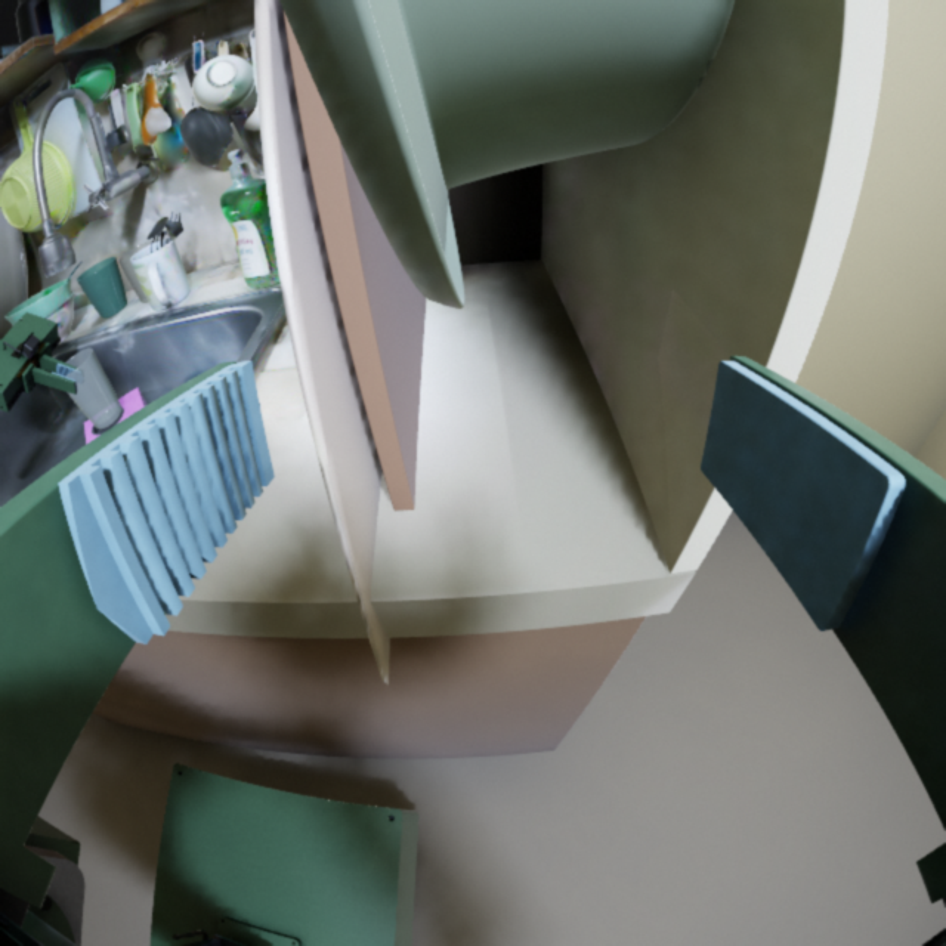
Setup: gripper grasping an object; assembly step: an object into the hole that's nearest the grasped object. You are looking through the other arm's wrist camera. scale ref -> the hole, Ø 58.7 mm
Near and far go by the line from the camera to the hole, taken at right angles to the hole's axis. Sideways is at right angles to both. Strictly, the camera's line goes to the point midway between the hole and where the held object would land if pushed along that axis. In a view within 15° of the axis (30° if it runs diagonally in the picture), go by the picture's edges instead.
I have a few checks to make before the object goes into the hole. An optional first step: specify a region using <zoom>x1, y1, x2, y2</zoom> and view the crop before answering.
<zoom>0, 320, 150, 470</zoom>
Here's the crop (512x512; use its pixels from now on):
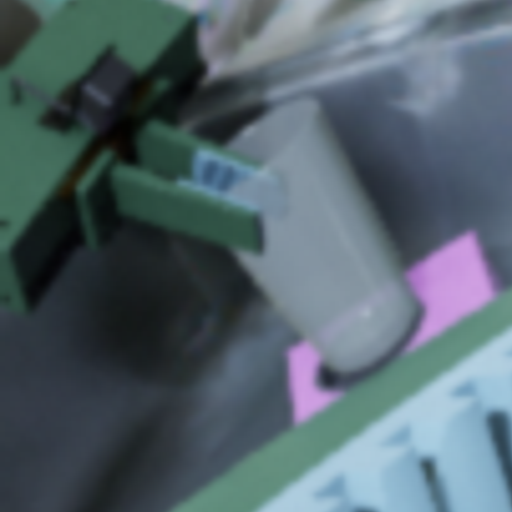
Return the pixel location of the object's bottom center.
[375, 334]
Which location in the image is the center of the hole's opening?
[369, 343]
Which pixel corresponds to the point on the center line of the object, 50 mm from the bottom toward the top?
[321, 253]
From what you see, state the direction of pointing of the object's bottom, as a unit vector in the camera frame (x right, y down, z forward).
[0.08, 0.66, 0.75]
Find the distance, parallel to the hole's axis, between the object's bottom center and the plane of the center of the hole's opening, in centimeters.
Unclear at this size: about 0 to 3.2 cm. A closer look would help.
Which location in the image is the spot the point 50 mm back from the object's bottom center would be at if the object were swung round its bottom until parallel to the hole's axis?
[324, 252]
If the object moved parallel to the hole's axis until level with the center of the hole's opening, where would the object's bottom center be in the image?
[378, 339]
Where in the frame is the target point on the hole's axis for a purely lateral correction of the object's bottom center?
[366, 338]
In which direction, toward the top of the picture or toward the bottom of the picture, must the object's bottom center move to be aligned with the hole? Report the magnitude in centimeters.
Unclear from this view: somewhere between 0.2 cm down and 1.3 cm down. I'd look again from closer, or from another side.
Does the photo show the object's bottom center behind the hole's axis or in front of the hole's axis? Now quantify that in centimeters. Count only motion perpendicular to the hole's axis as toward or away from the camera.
Can't tell exactly from this view: somewhere between 1.6 cm in front and 0.9 cm behind. I'd look again from closer, or from another side.
